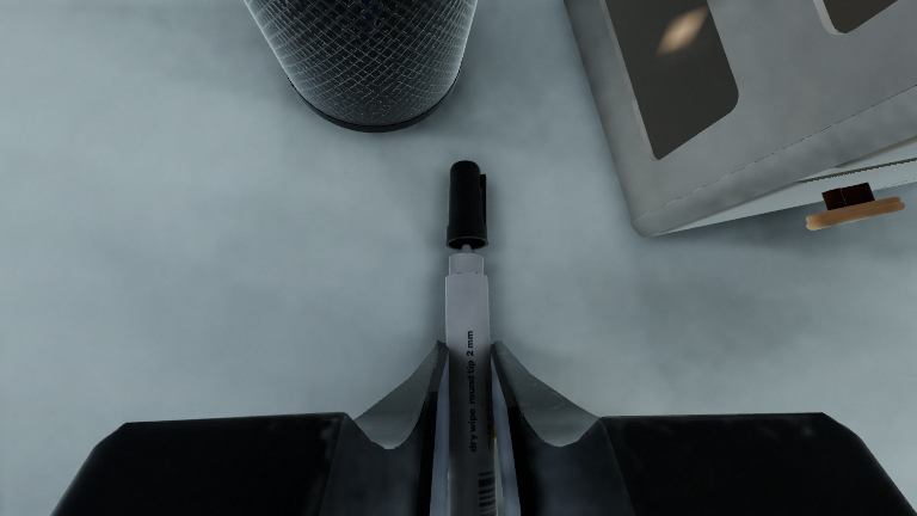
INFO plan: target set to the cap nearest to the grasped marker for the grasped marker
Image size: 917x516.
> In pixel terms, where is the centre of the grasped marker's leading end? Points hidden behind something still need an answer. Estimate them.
[466, 244]

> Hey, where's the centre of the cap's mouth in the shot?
[467, 244]

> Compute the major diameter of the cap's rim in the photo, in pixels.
36 px

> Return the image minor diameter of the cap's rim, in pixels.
12 px

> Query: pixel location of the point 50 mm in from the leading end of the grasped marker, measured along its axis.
[470, 382]

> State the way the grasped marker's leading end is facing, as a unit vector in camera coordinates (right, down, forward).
[-0.02, -0.96, 0.29]

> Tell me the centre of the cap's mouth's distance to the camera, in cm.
15.2 cm

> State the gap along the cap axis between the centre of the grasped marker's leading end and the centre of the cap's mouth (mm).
0.7 mm

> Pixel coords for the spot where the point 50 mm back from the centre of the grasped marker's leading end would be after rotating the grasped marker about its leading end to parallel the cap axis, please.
[470, 382]

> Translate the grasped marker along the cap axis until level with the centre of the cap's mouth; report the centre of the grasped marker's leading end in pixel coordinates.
[466, 242]
